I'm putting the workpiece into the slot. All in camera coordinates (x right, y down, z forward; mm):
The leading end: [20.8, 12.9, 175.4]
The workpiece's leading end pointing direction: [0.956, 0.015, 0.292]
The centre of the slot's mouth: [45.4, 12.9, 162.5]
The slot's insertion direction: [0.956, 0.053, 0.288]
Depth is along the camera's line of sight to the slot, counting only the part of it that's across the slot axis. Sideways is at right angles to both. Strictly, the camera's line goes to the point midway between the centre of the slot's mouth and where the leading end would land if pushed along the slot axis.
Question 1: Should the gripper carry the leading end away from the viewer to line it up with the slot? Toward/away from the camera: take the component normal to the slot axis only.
no

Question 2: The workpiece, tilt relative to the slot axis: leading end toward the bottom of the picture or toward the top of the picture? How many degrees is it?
up, 2°

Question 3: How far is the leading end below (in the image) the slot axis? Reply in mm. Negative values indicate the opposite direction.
0.0
